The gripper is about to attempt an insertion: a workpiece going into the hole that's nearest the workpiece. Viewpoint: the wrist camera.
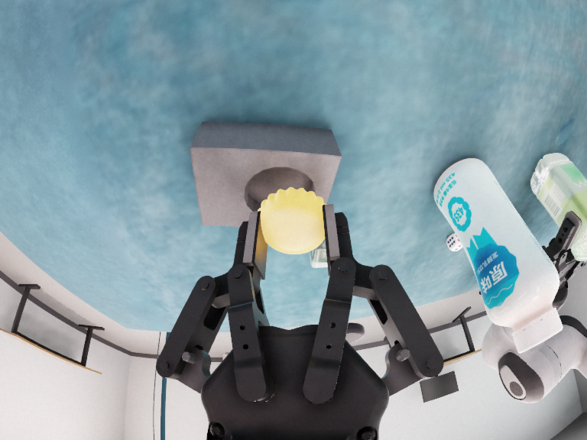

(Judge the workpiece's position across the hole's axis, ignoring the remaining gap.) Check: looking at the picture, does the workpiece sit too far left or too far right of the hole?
Too far right
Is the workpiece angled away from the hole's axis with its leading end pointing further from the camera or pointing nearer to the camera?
Further
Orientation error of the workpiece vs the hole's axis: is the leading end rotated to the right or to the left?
Right
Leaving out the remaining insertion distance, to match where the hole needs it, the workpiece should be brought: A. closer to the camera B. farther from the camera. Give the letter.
A
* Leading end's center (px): (294, 215)
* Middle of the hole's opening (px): (279, 195)
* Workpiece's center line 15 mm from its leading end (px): (293, 230)
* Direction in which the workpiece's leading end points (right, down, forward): [0.03, -0.63, 0.77]
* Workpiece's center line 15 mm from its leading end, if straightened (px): (296, 233)
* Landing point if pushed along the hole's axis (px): (292, 198)
